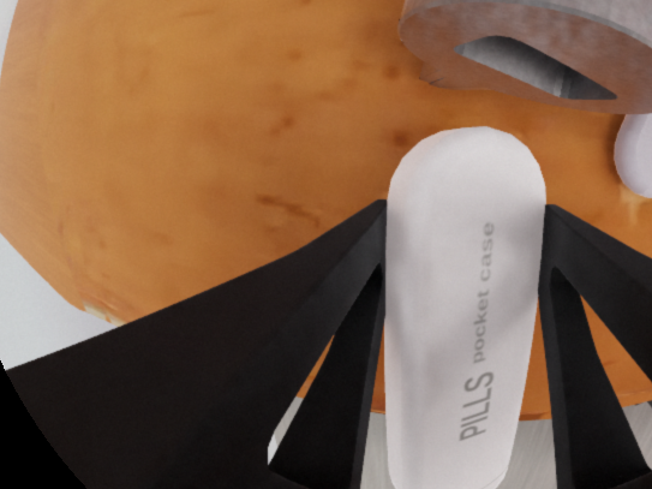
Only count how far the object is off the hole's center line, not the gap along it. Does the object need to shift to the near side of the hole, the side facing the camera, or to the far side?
near
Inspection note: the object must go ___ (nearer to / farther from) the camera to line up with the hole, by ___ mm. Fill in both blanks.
Nearer to, 2 mm
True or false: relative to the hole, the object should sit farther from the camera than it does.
False
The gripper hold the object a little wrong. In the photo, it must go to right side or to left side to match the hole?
Right side
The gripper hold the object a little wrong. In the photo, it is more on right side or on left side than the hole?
Left side
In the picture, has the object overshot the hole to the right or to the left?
It has overshot to the left.
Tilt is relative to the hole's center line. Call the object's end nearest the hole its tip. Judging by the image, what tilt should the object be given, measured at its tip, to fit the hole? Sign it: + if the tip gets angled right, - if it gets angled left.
11°
